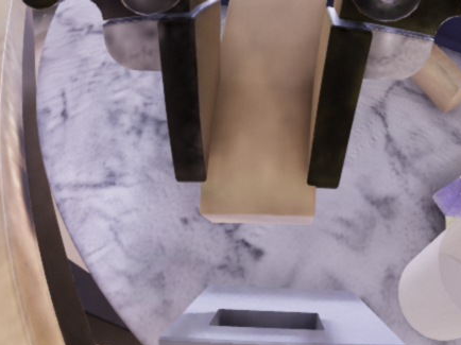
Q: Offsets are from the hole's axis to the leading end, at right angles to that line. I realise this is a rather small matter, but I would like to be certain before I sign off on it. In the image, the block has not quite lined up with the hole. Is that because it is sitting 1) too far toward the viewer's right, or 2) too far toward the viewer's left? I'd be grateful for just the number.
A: 2

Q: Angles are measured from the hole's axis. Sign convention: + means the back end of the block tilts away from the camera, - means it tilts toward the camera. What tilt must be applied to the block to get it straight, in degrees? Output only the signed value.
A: -9

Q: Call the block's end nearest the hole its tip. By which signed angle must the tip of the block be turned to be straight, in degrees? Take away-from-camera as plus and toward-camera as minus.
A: +9°

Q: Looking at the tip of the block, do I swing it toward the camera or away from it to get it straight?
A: Away
